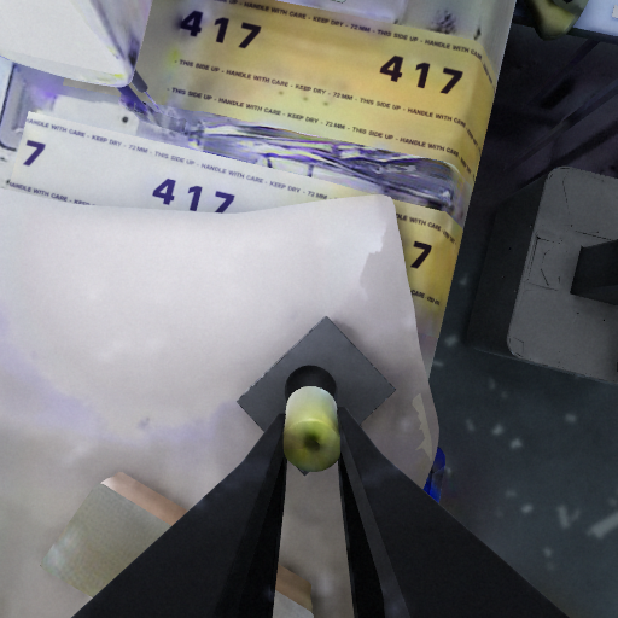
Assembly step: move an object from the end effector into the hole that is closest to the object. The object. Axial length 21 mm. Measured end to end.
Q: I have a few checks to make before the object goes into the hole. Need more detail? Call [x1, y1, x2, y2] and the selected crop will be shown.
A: [210, 360, 340, 490]
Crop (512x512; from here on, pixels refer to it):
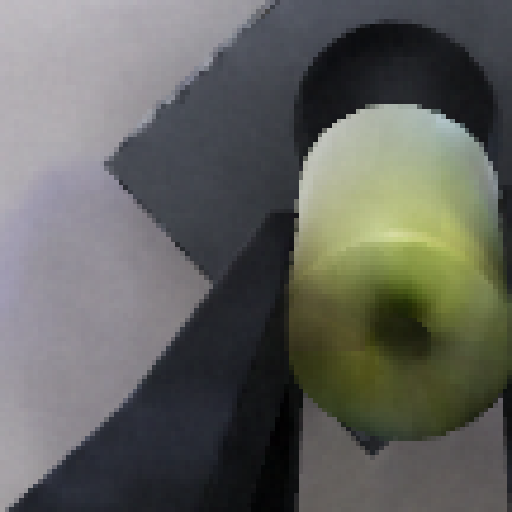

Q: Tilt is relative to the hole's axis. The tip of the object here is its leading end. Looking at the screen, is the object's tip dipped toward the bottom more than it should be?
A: No

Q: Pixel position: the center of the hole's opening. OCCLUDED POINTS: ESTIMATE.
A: (397, 128)

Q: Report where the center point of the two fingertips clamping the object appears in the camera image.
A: (399, 248)

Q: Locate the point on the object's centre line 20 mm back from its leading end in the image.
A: (399, 332)

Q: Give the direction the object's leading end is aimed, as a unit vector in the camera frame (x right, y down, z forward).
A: [0.01, -0.23, 0.97]

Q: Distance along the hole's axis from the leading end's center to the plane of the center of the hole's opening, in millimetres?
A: Can't tell exactly when looking along the axis: about 17 to 33 mm. A look from the side would settle it.

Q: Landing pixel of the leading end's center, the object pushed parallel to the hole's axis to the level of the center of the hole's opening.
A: (400, 126)

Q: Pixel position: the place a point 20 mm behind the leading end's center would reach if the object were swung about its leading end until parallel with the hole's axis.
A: (399, 274)
